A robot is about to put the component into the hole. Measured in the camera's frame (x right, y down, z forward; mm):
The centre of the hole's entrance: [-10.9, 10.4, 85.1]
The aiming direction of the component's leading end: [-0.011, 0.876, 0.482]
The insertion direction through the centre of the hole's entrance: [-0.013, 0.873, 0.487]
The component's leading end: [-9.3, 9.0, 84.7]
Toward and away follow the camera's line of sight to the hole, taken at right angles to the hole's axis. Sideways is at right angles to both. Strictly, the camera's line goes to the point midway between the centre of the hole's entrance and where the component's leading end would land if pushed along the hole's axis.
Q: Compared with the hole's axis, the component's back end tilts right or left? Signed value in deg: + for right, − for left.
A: 0

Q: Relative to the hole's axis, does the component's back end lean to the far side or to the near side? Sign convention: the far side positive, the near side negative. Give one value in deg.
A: 0

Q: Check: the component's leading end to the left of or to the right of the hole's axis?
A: right
